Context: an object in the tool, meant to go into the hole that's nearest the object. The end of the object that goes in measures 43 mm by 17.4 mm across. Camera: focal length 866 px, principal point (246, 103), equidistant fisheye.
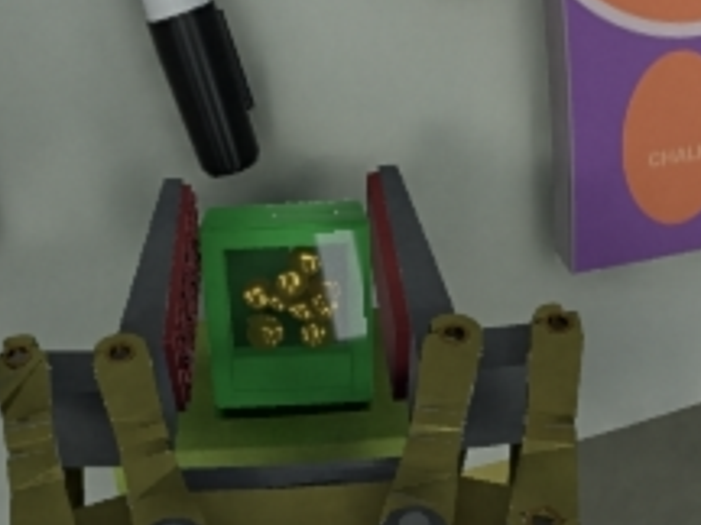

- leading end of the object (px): (293, 390)
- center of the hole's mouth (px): (294, 397)
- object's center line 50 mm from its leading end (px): (284, 227)
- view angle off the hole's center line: 56°
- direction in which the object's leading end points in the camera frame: [0.07, 0.96, 0.26]
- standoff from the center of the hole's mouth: 0.9 mm
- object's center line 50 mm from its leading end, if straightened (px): (281, 227)
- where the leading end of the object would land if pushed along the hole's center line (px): (293, 392)
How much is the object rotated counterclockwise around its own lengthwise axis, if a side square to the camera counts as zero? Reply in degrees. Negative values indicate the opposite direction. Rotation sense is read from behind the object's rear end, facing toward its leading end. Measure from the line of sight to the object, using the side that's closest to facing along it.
-1
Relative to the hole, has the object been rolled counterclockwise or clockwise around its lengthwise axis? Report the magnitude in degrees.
clockwise, 1°
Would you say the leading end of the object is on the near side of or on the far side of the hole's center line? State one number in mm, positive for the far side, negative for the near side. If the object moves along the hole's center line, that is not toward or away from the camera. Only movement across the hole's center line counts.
2.3
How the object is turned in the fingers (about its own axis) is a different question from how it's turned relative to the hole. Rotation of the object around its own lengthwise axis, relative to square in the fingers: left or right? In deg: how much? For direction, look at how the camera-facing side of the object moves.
left, 1°
